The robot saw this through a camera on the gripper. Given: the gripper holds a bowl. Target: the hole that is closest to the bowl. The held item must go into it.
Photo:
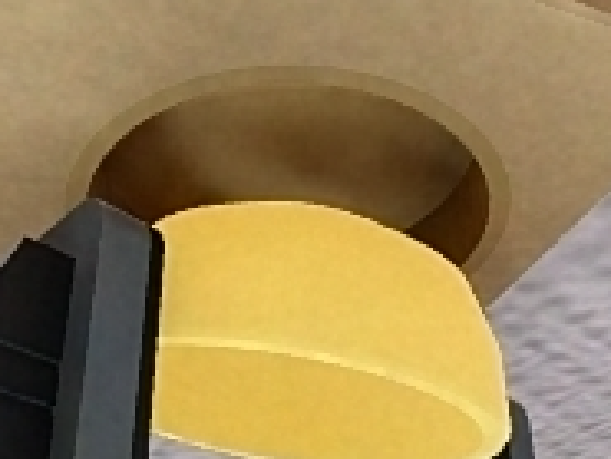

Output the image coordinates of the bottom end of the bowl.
[308, 254]
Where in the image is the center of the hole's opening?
[288, 227]
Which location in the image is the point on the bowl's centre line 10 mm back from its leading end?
[294, 334]
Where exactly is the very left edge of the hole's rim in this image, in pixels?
[87, 234]
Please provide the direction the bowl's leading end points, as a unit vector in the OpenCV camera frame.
[0.15, -0.93, 0.35]
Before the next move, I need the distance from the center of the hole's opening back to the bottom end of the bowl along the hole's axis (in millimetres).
4.1
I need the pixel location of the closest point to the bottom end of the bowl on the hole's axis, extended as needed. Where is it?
[288, 256]
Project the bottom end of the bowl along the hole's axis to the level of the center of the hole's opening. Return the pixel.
[306, 226]
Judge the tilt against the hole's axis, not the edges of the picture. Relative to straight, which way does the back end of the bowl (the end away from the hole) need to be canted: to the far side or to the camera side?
Camera side
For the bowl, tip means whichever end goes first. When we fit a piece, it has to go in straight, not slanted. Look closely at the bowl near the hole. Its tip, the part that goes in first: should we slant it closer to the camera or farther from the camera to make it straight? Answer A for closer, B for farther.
B
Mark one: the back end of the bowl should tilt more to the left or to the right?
right
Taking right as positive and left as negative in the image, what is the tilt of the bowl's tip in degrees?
11°
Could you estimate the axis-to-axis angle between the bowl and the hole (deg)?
15
